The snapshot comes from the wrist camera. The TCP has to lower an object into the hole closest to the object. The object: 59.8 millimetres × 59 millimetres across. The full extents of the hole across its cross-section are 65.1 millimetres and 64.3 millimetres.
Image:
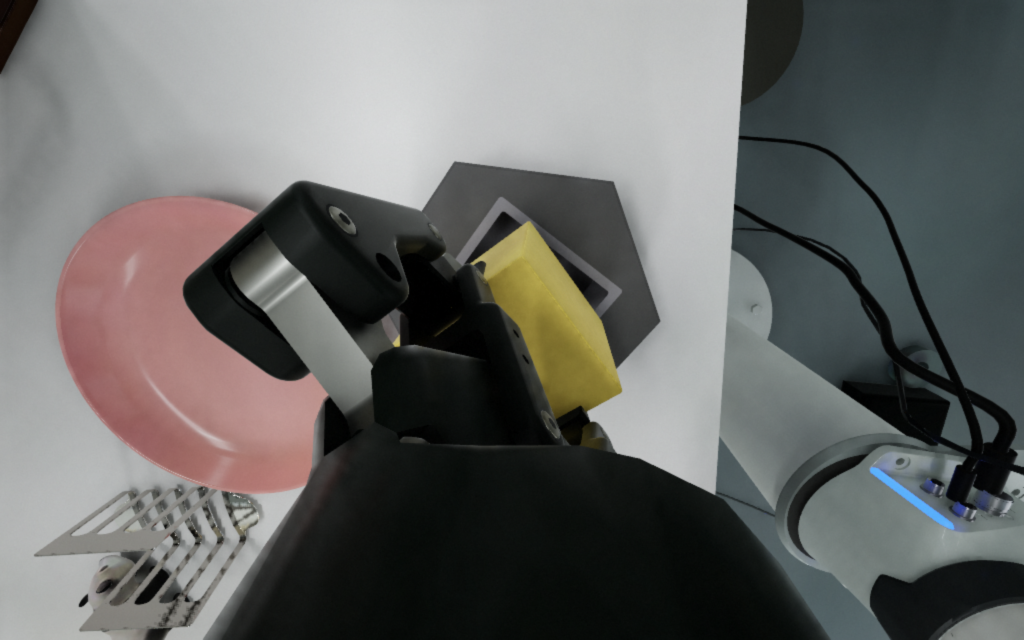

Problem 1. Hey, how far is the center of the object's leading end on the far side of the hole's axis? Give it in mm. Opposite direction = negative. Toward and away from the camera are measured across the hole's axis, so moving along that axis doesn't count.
-0.6
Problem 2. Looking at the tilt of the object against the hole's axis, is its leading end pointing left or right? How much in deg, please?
2° right
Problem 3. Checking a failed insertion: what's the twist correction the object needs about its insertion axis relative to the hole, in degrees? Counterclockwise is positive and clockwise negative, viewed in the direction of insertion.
17°
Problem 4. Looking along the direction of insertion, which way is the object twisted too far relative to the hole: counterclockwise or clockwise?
clockwise
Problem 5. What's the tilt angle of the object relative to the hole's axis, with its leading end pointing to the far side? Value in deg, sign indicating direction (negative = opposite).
-4
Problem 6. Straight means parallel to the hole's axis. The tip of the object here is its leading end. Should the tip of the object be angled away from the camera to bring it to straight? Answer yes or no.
yes
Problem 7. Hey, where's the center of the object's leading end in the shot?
[516, 307]
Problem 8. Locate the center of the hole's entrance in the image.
[517, 303]
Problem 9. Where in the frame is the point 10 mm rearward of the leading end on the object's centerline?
[514, 315]
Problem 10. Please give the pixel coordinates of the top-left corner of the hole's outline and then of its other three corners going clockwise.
[502, 210], [609, 292], [529, 385], [427, 314]
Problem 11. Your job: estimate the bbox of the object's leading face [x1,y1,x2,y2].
[429, 219, 602, 381]
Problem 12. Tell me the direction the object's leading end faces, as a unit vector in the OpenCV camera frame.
[0.07, -0.39, 0.92]
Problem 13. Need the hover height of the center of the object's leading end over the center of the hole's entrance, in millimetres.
7.8
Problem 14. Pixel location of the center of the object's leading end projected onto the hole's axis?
[516, 308]
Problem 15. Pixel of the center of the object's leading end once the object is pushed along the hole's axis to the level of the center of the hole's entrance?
[516, 302]
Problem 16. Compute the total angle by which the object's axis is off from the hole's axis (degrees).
5
